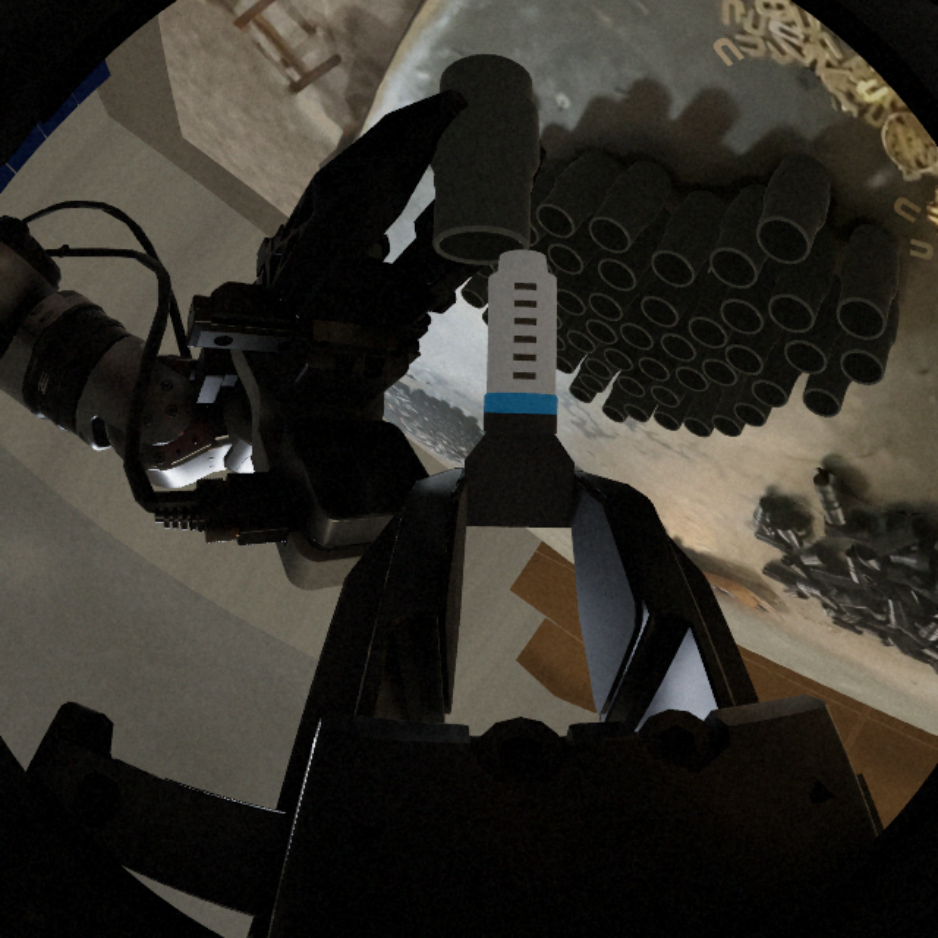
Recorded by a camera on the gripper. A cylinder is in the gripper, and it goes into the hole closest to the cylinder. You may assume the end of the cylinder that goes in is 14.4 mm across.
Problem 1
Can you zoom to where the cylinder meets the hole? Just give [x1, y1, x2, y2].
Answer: [340, 190, 660, 510]
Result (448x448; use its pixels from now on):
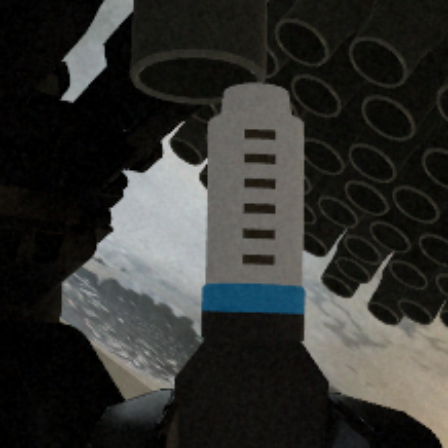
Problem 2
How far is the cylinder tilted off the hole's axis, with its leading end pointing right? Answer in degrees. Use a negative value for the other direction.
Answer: -1
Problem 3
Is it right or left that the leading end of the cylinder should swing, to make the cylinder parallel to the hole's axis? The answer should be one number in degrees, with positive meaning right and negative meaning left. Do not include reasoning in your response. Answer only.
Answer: +1
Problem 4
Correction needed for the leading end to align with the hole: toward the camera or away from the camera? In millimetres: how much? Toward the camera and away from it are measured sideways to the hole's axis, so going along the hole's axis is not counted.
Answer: away, 0.2 mm
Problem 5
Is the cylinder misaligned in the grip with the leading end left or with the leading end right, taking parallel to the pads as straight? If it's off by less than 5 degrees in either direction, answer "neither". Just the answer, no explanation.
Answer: neither
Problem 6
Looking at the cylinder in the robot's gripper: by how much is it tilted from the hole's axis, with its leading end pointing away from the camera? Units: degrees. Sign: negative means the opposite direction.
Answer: -4
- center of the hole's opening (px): [197, 81]
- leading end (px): [256, 93]
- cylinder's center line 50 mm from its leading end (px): [250, 417]
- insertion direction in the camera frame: [0.03, -1.00, -0.06]
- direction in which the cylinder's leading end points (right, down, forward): [0.02, -0.99, -0.12]
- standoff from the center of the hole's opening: 1.8 mm
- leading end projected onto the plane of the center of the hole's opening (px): [256, 82]
